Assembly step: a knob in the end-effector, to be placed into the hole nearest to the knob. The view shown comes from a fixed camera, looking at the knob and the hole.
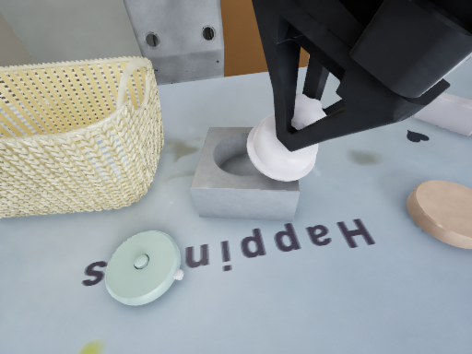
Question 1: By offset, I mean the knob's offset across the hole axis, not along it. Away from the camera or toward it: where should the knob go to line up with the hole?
Away from it
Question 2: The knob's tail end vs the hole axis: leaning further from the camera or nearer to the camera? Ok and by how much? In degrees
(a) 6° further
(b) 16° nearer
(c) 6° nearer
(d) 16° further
b
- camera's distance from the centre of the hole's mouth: 18.6 cm
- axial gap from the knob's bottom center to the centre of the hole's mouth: 15.0 mm
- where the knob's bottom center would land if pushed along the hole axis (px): (278, 164)
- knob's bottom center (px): (280, 149)
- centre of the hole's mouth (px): (246, 152)
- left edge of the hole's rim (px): (213, 151)
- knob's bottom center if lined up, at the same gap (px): (245, 137)
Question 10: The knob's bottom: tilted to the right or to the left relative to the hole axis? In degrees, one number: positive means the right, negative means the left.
-14
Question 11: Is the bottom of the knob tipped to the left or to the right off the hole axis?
left
